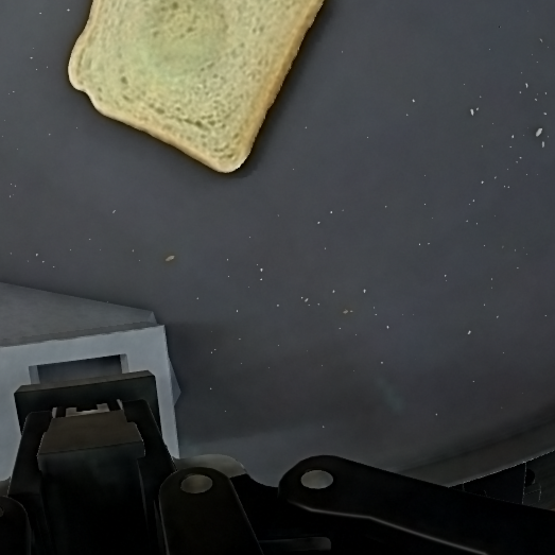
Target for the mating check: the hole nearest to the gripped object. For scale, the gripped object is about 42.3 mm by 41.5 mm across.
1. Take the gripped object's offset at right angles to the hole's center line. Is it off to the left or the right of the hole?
right
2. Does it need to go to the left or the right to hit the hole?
left
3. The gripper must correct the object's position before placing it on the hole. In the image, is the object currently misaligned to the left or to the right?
To the right
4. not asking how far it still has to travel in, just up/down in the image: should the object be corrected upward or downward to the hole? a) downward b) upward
a
